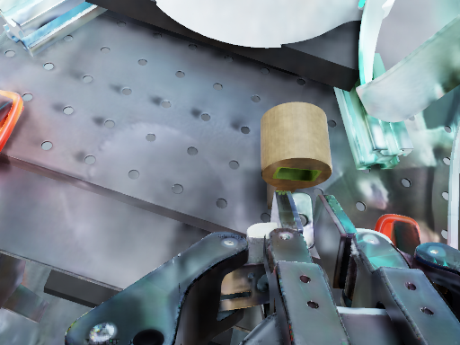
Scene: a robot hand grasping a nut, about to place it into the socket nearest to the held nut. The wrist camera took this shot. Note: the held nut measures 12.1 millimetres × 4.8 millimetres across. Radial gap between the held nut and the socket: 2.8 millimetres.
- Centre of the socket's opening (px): [296, 174]
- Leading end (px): [297, 193]
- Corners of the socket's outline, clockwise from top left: [280, 167], [318, 171], [311, 181], [274, 177]
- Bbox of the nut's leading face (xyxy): [285, 191, 309, 195]
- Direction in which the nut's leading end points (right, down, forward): [0.00, -0.93, 0.37]
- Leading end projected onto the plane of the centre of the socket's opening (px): [296, 176]
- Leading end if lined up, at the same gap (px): [297, 191]
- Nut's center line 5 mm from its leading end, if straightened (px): [298, 203]
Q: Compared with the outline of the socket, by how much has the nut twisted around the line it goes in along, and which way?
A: Anticlockwise, 14°.
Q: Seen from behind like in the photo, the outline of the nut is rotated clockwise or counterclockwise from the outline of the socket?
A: counterclockwise
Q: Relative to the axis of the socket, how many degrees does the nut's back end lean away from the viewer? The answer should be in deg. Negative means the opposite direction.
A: +6
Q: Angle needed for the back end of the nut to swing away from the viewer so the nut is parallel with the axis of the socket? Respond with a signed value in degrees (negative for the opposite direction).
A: -6
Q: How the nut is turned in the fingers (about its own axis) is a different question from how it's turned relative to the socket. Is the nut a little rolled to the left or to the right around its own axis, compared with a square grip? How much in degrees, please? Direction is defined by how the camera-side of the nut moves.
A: Left, 7°
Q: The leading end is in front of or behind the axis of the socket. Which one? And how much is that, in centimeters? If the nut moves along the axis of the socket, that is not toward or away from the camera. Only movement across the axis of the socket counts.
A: Behind, 0.23 cm
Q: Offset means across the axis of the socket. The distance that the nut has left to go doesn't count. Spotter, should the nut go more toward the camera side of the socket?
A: Yes
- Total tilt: 6°
